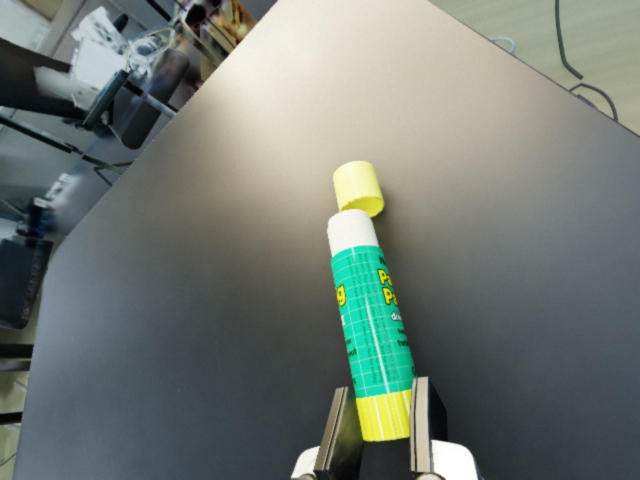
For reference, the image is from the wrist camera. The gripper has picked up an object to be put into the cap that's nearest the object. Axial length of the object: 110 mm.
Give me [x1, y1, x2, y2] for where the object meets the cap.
[220, 110, 480, 370]
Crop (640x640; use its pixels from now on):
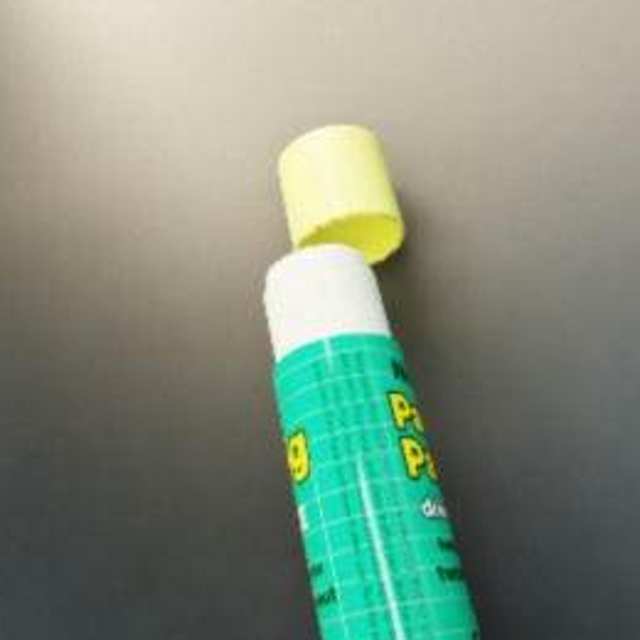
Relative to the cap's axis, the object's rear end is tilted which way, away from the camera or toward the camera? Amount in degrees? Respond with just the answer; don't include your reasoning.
toward, 1°
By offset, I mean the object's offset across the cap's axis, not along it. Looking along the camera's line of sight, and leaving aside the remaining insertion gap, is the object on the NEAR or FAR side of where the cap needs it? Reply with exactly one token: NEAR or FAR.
NEAR
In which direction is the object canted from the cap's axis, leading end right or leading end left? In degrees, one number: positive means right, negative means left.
-1
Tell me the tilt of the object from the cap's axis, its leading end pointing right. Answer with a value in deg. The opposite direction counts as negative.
-1
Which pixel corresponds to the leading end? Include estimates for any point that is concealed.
(315, 272)
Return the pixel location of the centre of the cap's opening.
(349, 244)
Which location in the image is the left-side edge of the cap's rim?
(299, 256)
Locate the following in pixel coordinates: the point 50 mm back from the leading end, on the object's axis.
(361, 470)
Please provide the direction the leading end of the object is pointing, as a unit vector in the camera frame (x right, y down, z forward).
[-0.15, -0.87, 0.46]
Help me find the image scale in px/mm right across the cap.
3.7
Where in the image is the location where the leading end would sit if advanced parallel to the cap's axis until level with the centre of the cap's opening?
(304, 220)
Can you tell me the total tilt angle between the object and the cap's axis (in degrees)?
1°
